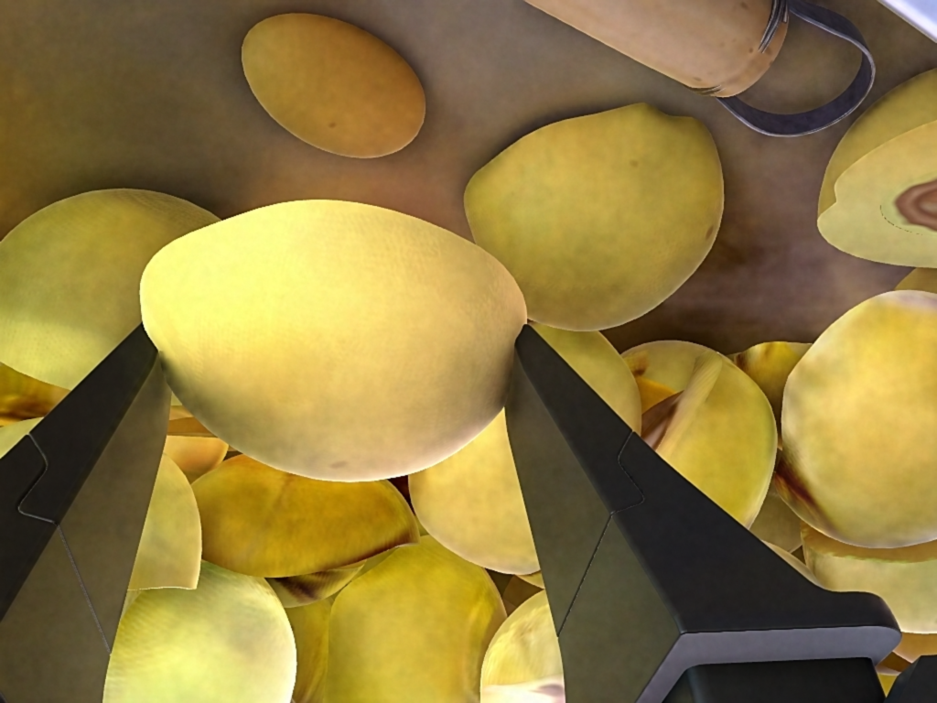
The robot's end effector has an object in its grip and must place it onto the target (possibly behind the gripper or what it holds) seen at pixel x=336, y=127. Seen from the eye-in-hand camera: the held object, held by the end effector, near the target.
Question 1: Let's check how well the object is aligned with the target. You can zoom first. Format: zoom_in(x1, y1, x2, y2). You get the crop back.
zoom_in(90, 30, 630, 570)
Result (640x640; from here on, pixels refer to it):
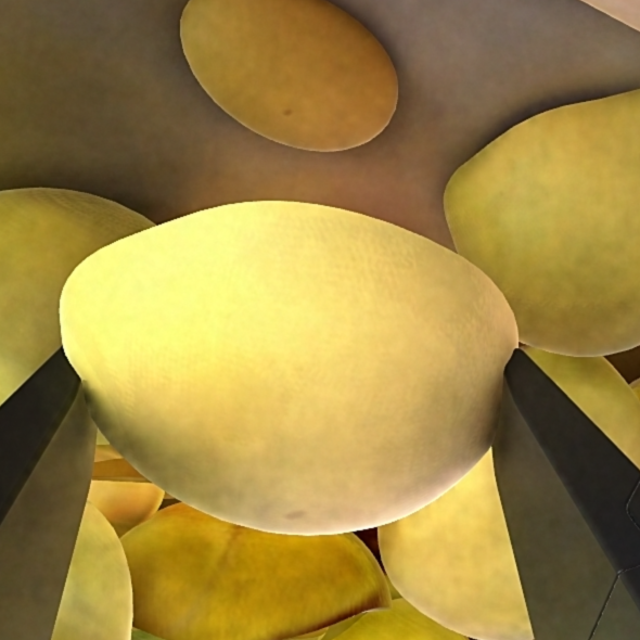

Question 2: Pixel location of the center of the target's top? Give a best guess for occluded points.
(292, 115)

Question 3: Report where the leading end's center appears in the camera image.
(300, 339)

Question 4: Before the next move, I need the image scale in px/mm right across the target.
6.0

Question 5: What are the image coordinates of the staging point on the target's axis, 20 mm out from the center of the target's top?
(294, 204)

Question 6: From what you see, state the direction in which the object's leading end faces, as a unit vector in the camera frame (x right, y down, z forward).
[-0.09, -0.86, 0.50]

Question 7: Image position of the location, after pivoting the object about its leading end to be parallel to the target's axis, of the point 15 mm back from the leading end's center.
(302, 424)

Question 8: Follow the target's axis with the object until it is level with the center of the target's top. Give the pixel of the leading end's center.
(295, 134)

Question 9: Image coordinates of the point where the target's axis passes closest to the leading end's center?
(297, 322)

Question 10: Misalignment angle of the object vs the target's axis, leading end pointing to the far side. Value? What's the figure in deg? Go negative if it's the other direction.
-2.8

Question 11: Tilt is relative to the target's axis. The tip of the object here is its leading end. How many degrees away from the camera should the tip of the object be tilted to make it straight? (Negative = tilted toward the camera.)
2.8°

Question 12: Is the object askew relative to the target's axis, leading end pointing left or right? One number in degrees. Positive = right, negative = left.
-0.4

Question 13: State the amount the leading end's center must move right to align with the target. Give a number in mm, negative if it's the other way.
-0.5

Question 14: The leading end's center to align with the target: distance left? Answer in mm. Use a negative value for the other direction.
0.5

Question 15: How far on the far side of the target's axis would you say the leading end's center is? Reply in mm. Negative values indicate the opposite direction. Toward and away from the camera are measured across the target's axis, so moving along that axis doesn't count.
4.3

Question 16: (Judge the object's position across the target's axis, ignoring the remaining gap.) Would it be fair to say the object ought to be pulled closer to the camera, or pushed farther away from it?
pulled
